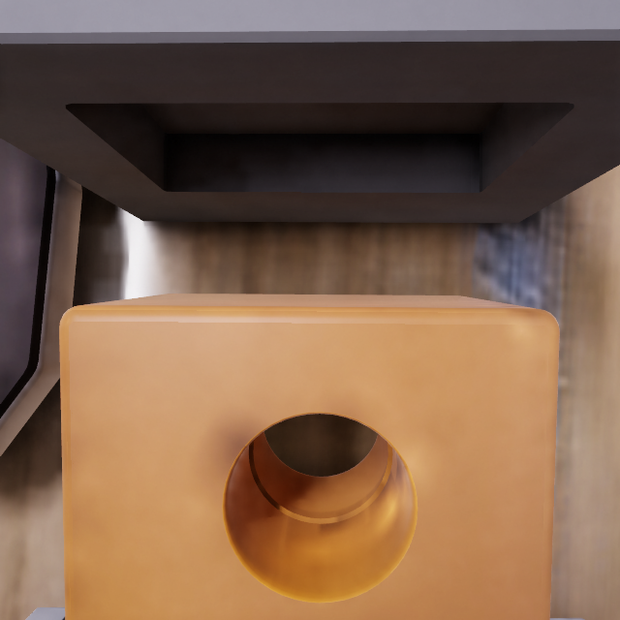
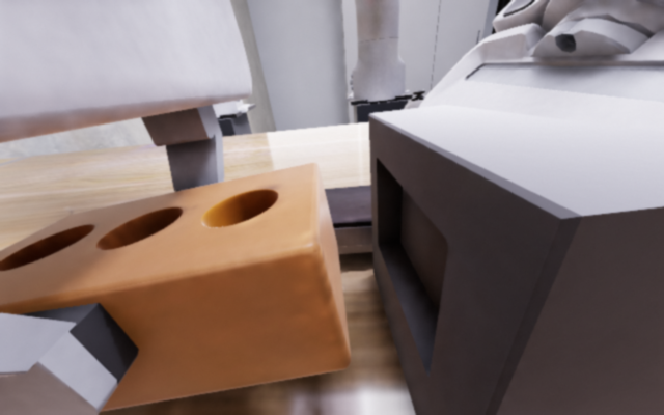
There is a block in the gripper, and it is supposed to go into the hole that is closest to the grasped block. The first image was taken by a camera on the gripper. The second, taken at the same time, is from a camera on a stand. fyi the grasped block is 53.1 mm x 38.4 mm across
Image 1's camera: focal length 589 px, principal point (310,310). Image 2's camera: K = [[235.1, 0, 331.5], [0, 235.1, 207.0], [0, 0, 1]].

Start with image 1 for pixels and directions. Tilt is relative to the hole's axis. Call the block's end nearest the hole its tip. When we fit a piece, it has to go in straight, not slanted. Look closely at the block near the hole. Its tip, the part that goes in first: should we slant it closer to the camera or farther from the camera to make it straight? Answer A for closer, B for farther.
B
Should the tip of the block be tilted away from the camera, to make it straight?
Yes
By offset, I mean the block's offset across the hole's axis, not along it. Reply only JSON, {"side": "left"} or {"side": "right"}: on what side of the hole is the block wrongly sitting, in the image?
{"side": "left"}
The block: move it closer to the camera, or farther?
Farther
